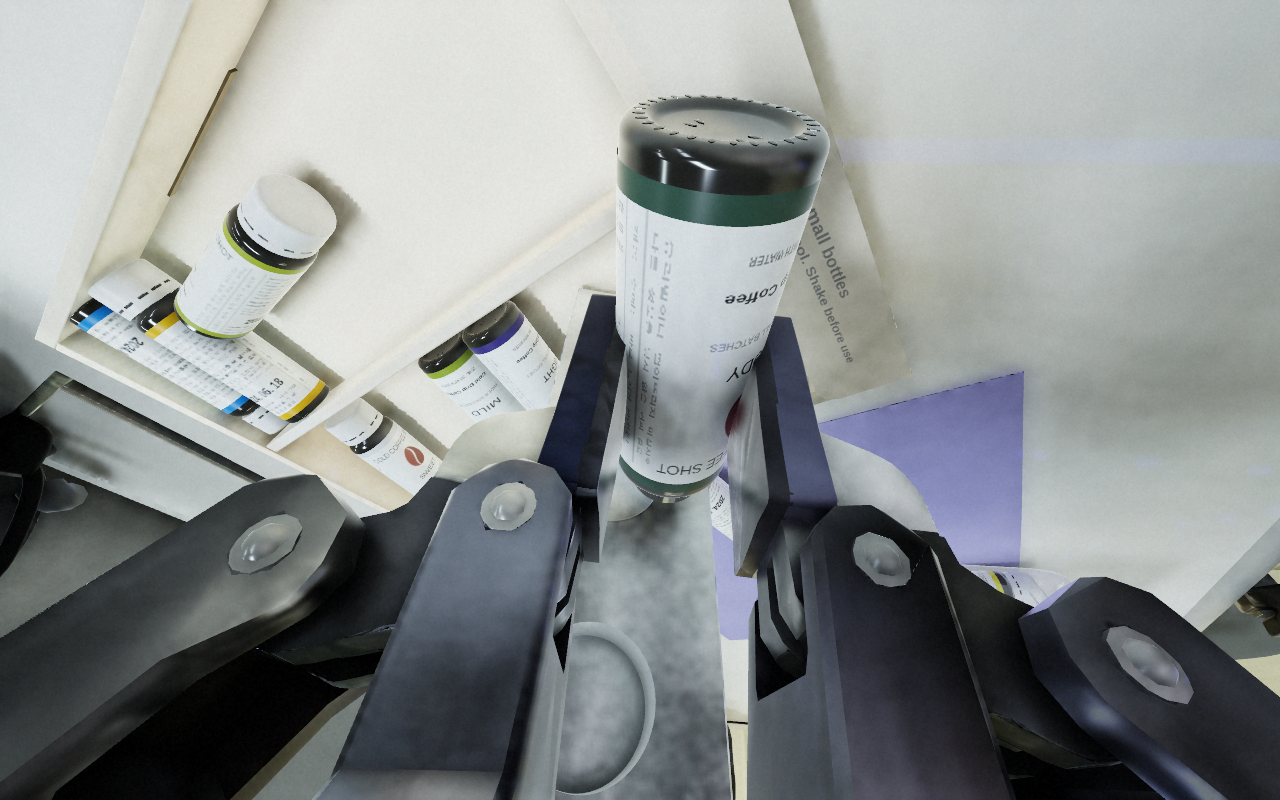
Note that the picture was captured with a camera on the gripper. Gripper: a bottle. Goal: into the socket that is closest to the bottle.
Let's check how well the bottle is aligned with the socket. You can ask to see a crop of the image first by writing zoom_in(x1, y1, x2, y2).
zoom_in(360, 0, 1050, 690)
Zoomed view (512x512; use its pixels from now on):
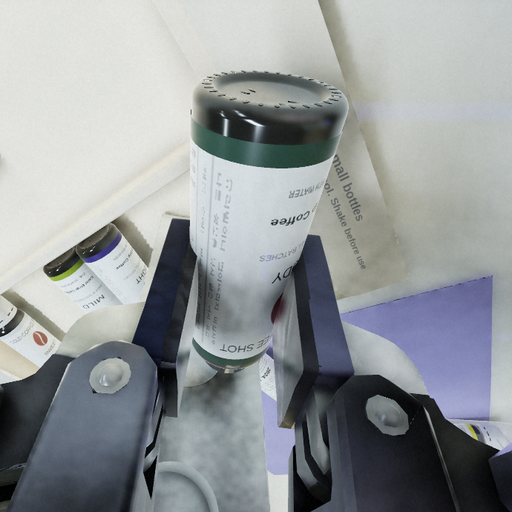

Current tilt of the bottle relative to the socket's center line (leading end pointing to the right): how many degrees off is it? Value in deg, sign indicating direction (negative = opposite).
+7

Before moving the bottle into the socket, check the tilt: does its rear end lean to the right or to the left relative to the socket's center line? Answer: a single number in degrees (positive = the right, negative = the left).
-7

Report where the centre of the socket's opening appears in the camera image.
(186, 352)

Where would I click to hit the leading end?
(227, 350)

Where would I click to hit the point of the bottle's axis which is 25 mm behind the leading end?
(236, 295)

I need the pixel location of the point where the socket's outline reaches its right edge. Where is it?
(221, 363)

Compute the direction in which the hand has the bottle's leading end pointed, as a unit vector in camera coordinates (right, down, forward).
[-0.05, 0.68, 0.73]

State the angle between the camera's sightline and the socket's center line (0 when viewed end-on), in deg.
32

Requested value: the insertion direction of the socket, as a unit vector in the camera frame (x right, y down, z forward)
[-0.17, 0.66, 0.73]

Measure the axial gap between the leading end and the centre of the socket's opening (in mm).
7.1

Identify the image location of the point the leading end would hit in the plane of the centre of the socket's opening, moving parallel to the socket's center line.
(222, 361)

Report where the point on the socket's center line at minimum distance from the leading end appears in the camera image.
(188, 340)
